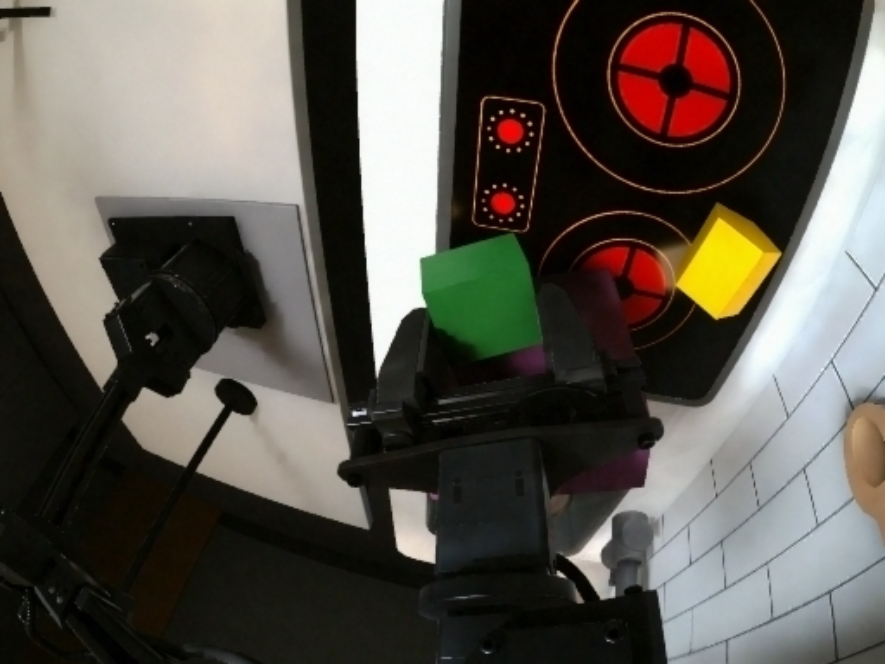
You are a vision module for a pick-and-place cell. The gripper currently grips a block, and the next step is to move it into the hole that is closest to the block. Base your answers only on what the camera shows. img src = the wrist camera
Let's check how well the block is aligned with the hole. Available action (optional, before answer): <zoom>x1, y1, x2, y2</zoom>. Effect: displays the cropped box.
<zoom>360, 200, 650, 490</zoom>
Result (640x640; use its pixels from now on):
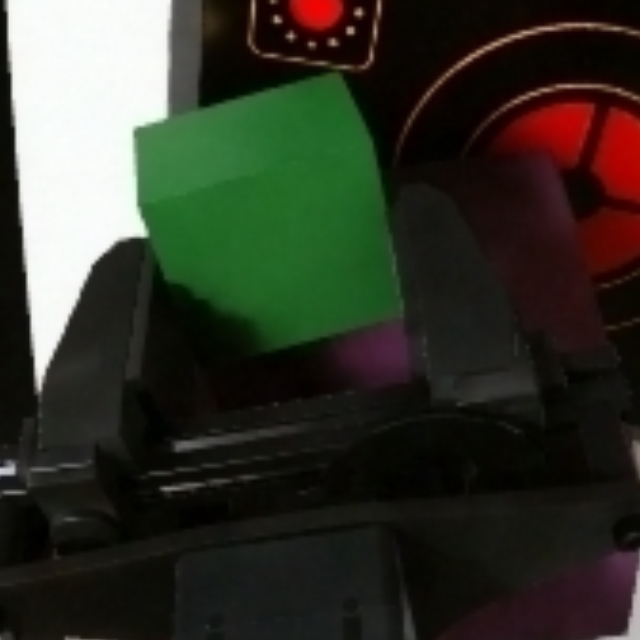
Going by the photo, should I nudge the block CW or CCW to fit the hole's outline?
Nudge it 12° CW.
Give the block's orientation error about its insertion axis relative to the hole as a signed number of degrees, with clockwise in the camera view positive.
-12°
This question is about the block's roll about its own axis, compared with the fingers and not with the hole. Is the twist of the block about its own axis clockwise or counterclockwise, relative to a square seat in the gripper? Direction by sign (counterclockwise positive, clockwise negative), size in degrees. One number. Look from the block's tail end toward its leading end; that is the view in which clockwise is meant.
7
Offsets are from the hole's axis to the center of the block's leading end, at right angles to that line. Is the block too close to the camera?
No.
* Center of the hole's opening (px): (307, 411)
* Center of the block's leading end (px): (291, 298)
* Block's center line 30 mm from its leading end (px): (254, 165)
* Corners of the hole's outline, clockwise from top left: (203, 364), (422, 341), (428, 466), (182, 485)
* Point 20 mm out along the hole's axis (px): (286, 329)
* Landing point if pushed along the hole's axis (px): (301, 340)
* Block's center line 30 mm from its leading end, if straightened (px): (257, 164)
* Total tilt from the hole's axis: 1°
